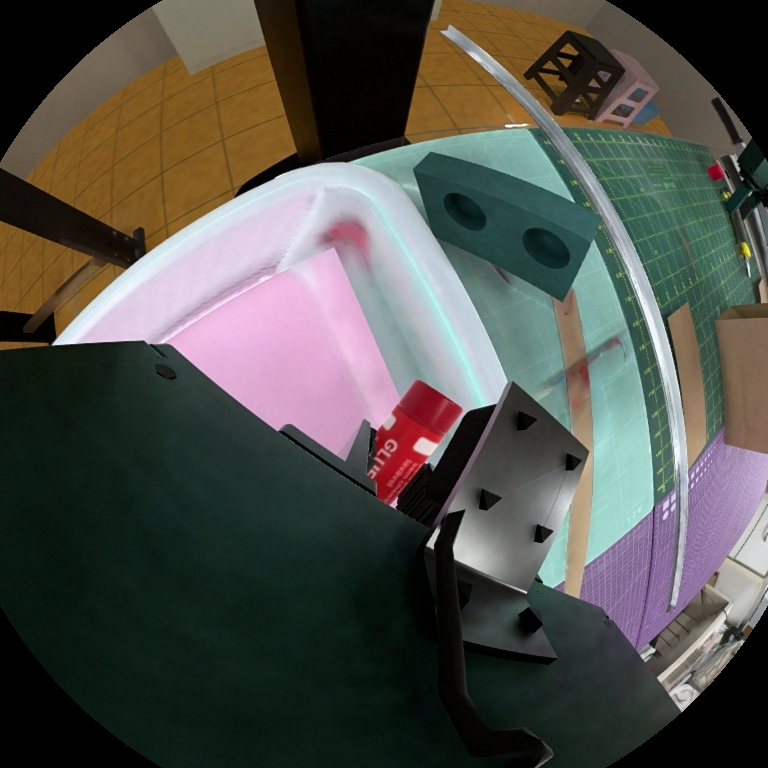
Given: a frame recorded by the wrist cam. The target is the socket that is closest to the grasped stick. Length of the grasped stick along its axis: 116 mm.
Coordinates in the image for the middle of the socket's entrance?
[545, 249]

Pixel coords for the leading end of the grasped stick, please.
[440, 393]

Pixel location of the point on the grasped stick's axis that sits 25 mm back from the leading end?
[411, 437]

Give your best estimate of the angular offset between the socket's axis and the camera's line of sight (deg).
53

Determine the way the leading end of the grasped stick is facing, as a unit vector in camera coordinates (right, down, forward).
[0.55, -0.84, -0.06]

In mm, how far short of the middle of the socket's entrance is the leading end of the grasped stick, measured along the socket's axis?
98.4 mm

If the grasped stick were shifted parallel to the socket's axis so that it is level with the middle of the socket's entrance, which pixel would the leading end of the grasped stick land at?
[537, 244]

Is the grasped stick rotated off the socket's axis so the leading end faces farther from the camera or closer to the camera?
closer

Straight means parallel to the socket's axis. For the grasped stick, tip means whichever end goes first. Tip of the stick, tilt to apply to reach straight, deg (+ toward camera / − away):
-3°

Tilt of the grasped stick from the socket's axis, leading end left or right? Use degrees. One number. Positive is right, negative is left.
-2

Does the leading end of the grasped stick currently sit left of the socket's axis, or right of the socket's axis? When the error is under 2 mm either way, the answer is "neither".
left
